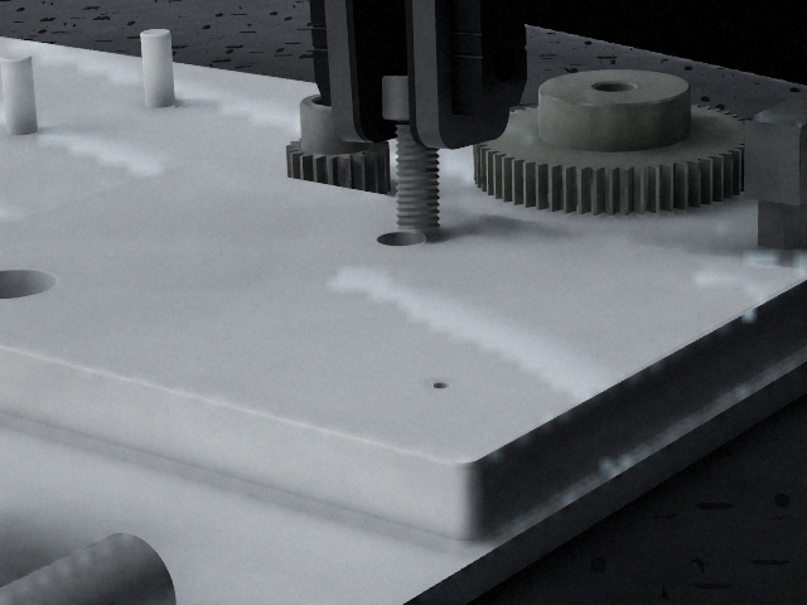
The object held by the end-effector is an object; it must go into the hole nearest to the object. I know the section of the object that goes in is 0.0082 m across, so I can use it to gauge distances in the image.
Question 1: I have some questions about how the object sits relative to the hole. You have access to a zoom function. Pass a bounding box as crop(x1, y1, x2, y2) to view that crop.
crop(340, 100, 500, 260)
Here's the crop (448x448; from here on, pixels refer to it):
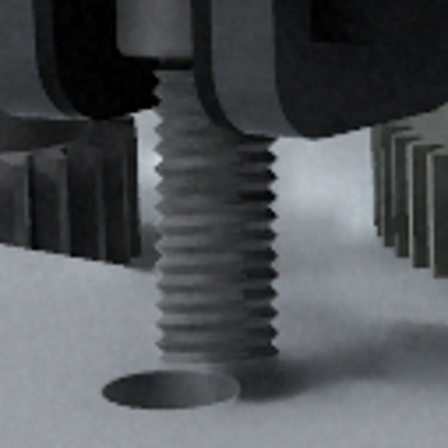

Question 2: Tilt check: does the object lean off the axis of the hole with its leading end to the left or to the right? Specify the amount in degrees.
Left, 1.5°

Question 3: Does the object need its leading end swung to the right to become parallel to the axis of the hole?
Yes

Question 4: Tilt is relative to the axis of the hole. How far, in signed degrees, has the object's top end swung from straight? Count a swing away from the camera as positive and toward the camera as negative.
+12.8°

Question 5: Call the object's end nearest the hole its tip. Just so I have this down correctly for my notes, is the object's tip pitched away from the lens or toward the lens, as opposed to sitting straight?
Toward
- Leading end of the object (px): x=217, y=359
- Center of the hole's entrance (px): x=171, y=388
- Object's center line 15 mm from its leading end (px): x=215, y=133
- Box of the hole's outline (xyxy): [103, 369, 238, 408]
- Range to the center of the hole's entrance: 44.2 cm
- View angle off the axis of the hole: 73.0°
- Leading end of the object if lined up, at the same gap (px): x=170, y=360
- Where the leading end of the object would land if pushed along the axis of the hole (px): x=217, y=387
